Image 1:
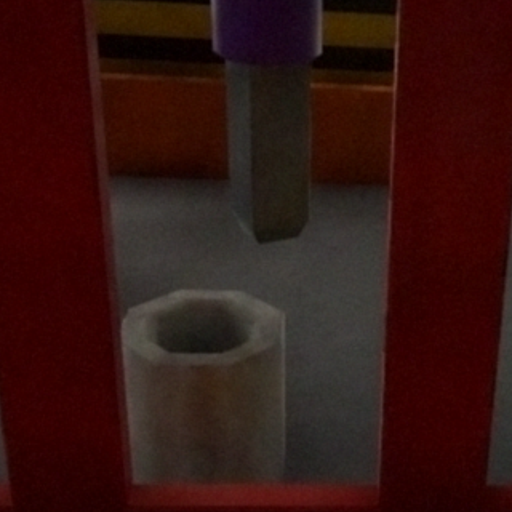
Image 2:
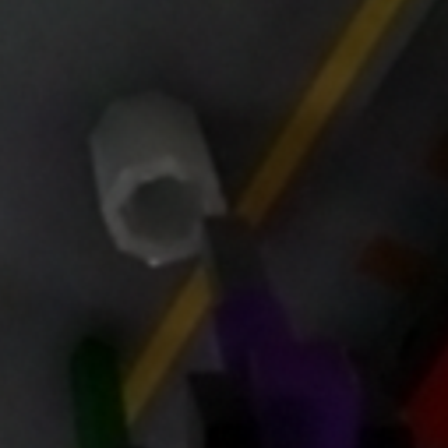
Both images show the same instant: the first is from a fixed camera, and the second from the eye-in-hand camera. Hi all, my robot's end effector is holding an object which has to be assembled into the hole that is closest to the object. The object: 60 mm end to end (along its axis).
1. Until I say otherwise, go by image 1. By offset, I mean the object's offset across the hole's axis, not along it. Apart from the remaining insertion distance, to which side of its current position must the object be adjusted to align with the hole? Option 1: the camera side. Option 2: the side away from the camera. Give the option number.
2
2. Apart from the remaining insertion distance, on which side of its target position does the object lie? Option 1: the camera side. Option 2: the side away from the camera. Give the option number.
1
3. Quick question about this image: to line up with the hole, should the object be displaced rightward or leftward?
It should be displaced leftward.
